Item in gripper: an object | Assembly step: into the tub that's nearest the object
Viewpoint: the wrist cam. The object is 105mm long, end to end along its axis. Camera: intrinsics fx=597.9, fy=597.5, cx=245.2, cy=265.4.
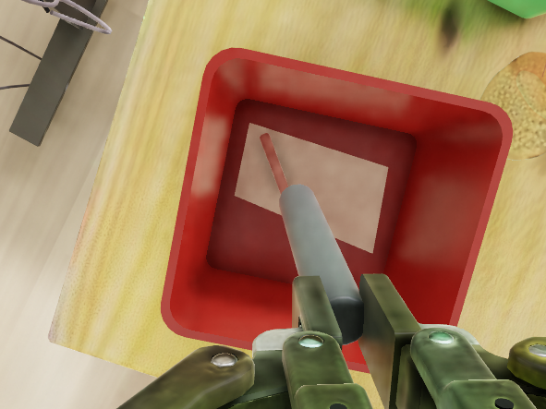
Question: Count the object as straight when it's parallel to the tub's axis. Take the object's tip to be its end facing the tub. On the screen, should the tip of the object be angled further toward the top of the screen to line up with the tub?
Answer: No
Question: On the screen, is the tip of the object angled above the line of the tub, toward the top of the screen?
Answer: Yes
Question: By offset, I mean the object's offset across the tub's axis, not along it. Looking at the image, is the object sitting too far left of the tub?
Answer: Yes
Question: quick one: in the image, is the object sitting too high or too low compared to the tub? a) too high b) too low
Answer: a
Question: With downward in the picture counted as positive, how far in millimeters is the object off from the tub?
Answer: -11 mm
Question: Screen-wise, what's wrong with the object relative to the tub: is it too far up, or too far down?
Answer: It's too far up on the screen.
